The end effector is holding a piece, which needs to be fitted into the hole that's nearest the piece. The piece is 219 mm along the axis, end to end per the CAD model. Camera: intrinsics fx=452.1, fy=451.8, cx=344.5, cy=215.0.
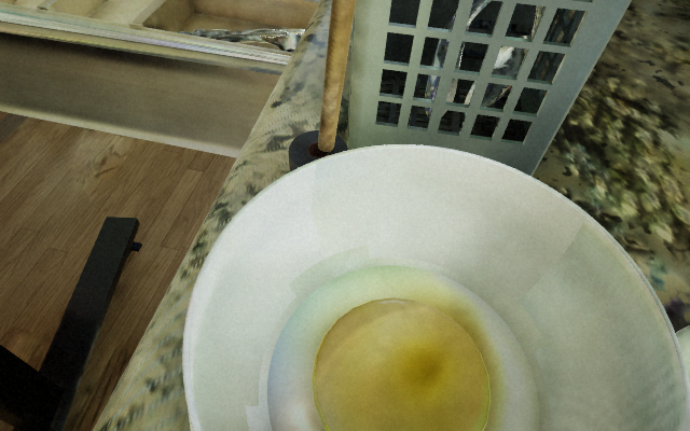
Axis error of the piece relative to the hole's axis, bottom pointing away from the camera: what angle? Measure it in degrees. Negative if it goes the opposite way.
10.6
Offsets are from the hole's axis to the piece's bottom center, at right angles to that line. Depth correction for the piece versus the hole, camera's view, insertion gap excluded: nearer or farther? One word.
farther
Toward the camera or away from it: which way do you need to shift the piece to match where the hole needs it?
Away
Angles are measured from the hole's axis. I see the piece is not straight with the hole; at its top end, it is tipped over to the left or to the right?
It is tipped to the right.
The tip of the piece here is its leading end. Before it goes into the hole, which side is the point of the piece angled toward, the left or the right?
It's angled toward the left.
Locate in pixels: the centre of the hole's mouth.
(318, 150)
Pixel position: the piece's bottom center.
(325, 146)
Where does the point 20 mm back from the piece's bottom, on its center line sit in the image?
(331, 103)
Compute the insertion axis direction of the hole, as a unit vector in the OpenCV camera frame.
[-0.04, 0.62, 0.78]
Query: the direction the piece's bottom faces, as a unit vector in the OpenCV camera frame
[-0.11, 0.46, 0.88]
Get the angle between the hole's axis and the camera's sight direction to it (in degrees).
46.5
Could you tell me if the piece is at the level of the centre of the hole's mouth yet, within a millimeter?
No
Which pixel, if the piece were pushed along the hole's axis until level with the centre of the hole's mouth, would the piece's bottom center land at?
(325, 168)
